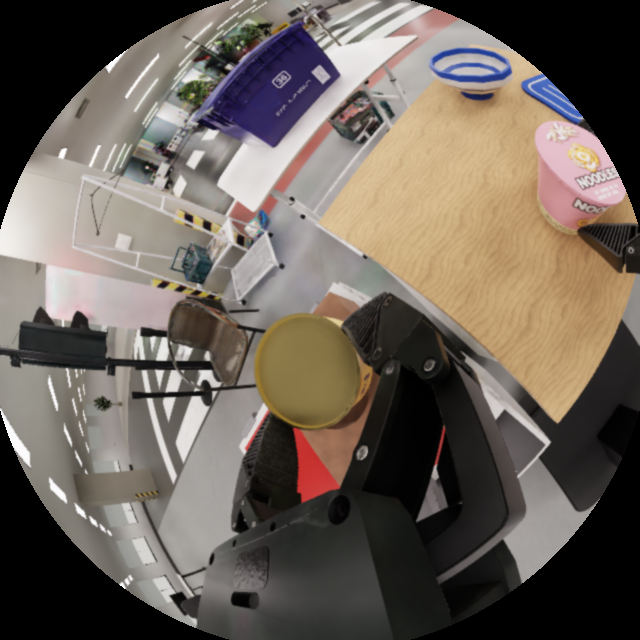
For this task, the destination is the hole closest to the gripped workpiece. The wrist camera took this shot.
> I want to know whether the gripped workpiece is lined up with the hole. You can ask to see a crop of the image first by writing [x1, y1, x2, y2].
[230, 230, 460, 460]
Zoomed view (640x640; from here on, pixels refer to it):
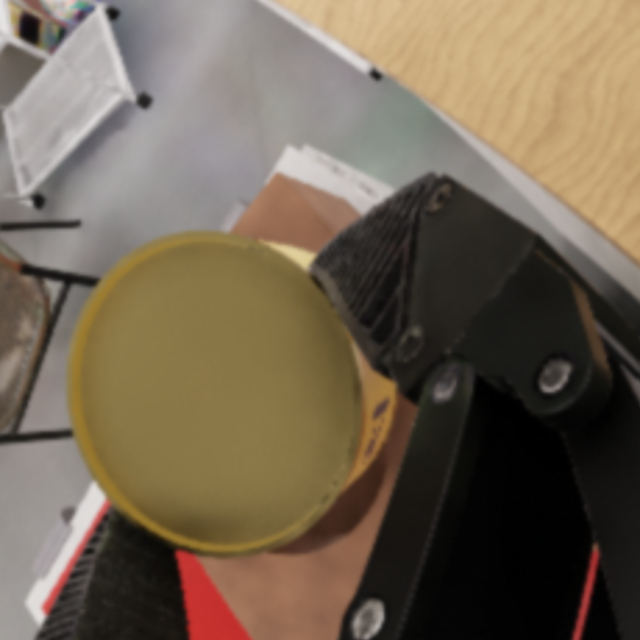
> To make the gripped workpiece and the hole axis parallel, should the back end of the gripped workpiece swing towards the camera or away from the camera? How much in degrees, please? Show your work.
If it were straight, the gripped workpiece would be seen about 35° from end-on
It's seen about 23° from end-on
Its back end leans 35 - 23 = 12° towards the camera, so its leading end points away from the camera
Answer: Away, 12°
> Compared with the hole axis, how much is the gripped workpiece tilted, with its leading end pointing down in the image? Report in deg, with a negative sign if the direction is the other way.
-6
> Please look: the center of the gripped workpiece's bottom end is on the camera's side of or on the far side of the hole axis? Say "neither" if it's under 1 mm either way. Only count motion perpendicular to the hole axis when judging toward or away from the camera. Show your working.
Leading end at (265, 378), hole at (271, 433)
Gap along the axis ≈ 11.7 mm
Pushed straight in, it lands at (288, 377)
Its miss has a component of 24.5 px towards the camera
Scale that way ≈ 2.83 px/mm
Offset = 24.5 / 2.83 = 8.7 mm
Answer: Camera's side
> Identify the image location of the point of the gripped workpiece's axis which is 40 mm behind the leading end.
(196, 399)
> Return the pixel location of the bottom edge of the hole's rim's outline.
(288, 555)
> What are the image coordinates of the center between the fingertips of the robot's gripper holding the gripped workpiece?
(234, 365)
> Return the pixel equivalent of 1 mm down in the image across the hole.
3.3
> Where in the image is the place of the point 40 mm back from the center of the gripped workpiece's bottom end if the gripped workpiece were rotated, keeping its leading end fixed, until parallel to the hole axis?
(165, 385)
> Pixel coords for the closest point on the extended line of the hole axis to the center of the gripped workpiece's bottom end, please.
(248, 437)
